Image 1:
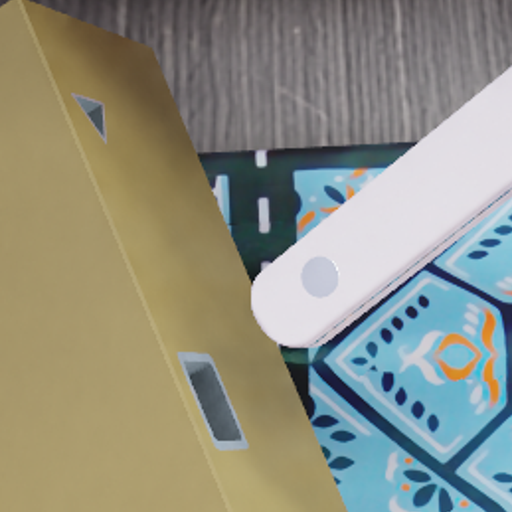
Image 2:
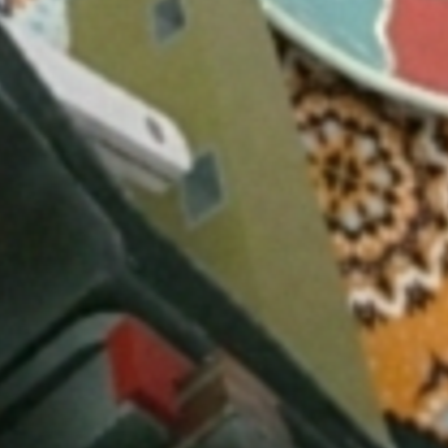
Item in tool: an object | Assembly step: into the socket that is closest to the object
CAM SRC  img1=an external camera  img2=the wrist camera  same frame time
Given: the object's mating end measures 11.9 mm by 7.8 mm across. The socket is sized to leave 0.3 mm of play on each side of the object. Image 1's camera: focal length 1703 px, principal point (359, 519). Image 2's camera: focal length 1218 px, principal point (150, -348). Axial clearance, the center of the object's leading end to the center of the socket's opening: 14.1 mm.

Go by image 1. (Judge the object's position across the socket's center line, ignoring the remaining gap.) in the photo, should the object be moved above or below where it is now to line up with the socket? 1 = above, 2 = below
2
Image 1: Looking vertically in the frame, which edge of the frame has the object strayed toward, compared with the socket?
The top edge
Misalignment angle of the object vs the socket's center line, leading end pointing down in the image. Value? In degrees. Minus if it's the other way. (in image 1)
9
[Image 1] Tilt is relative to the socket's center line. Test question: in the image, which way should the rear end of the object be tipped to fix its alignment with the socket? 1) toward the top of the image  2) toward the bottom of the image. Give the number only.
2
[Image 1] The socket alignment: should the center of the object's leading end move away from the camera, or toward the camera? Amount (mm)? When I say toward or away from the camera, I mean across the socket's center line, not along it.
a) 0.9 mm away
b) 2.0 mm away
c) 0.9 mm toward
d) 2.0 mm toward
b
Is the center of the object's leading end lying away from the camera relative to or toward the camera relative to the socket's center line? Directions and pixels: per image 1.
toward
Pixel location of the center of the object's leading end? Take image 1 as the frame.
(270, 326)
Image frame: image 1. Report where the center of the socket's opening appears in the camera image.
(213, 401)
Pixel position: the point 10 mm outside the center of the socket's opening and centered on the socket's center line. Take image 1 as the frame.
(269, 370)
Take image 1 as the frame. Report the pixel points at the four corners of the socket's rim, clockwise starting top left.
(182, 360), (211, 362), (243, 440), (215, 441)
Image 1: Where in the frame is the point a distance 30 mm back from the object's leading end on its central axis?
(437, 192)
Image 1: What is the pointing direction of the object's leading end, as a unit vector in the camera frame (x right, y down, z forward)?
[-0.75, 0.54, 0.37]
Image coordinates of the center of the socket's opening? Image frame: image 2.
(201, 184)
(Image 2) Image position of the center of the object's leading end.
(174, 162)
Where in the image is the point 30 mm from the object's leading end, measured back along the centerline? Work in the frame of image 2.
(76, 105)
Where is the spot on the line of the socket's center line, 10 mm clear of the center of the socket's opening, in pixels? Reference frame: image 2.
(170, 161)
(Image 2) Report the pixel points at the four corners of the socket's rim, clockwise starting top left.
(180, 169), (212, 148), (223, 200), (190, 223)
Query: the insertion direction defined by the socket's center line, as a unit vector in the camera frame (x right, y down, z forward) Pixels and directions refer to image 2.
[0.62, 0.65, 0.43]
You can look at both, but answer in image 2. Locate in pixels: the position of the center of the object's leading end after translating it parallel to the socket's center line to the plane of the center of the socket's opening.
(218, 196)
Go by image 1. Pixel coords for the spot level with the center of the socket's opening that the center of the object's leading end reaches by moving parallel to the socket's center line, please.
(189, 370)
